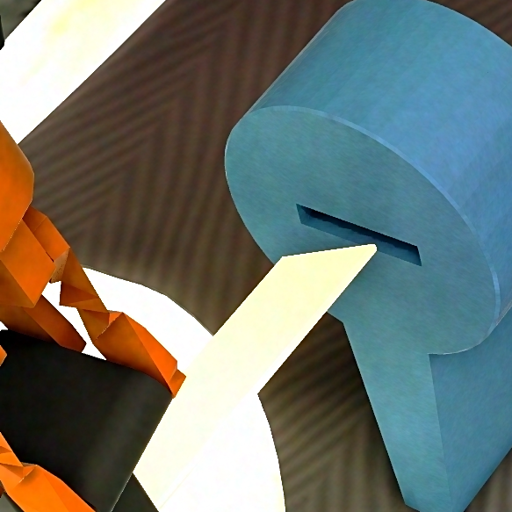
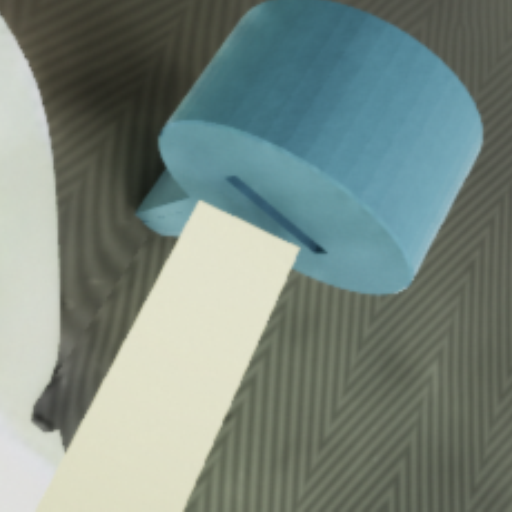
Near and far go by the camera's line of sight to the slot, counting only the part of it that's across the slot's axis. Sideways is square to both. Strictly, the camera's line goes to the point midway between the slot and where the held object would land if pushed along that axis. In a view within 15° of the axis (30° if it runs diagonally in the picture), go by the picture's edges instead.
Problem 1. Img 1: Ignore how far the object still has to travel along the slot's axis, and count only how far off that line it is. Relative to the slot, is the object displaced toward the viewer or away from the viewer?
Away from the viewer

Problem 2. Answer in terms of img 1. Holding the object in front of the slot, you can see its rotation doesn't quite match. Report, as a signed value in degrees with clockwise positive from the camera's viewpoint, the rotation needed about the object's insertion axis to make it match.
+26 degrees

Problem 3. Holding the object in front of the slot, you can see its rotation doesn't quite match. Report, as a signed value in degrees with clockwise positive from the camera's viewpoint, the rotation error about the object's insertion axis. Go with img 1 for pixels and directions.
-26 degrees

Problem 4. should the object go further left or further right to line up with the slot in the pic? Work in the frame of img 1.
further right

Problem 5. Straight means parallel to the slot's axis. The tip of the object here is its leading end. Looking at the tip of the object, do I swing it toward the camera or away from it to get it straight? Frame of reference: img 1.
Toward
